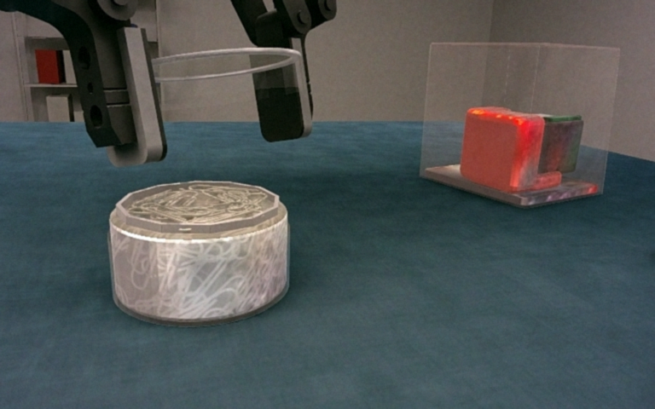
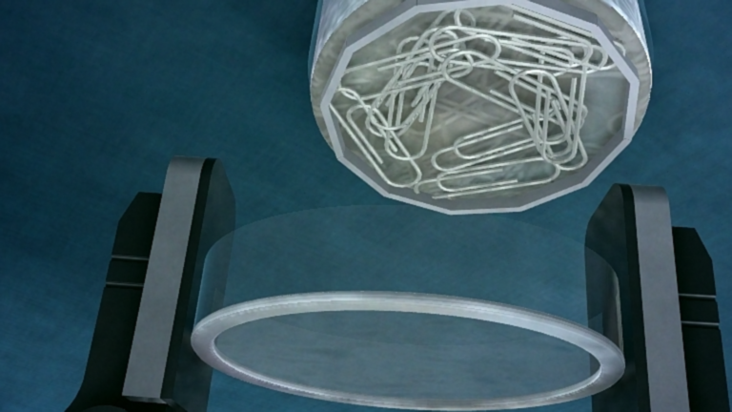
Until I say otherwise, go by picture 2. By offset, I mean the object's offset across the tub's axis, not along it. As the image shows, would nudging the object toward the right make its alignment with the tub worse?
No
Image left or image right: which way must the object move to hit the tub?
Image right
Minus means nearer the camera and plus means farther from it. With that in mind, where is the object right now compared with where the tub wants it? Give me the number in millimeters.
+1.7 mm
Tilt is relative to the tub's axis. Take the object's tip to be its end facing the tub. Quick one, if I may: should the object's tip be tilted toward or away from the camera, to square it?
Away
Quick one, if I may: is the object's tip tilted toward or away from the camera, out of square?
Toward
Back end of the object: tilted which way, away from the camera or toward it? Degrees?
Away from the camera, 12°
